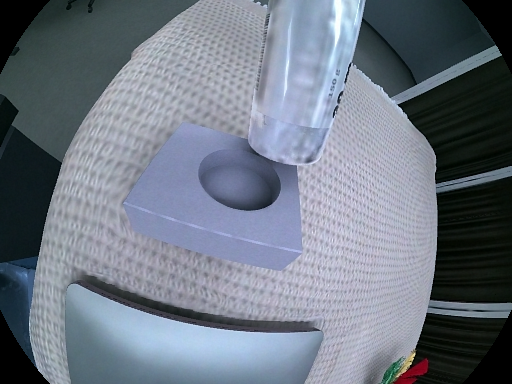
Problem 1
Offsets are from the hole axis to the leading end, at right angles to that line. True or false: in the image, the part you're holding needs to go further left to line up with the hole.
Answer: True

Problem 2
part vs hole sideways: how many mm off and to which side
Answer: 13.6 mm, right

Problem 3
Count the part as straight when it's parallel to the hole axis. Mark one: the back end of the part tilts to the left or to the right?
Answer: left

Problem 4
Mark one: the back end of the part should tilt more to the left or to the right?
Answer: right

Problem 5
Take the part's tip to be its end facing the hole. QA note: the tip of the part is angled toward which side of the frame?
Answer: Right

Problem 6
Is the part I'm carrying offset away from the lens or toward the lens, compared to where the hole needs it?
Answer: It's offset away from the lens.

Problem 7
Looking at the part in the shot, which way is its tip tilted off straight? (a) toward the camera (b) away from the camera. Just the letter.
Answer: a

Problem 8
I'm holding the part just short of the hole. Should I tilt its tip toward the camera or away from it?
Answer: Away from the camera.
